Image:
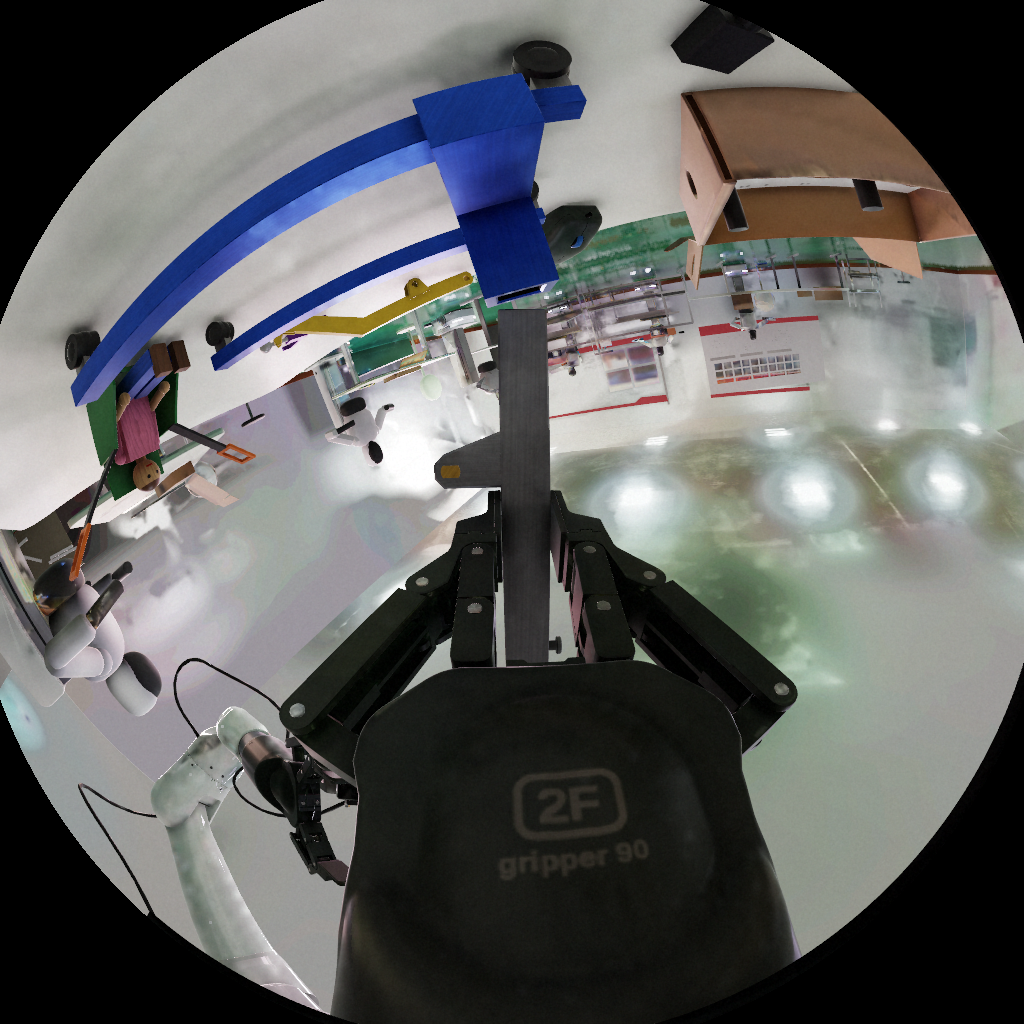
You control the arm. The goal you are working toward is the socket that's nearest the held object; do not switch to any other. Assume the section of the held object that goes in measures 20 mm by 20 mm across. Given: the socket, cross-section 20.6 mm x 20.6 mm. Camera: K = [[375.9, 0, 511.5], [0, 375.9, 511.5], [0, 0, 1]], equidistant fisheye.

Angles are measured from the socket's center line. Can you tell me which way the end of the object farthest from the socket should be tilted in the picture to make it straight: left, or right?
Right
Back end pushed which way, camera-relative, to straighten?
Away from the camera.
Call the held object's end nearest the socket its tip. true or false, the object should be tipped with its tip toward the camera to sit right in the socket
true
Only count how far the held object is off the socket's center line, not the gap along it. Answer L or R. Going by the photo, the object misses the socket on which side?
L
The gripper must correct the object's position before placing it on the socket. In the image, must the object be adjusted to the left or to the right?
To the right
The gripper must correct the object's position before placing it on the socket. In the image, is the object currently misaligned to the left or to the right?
To the left
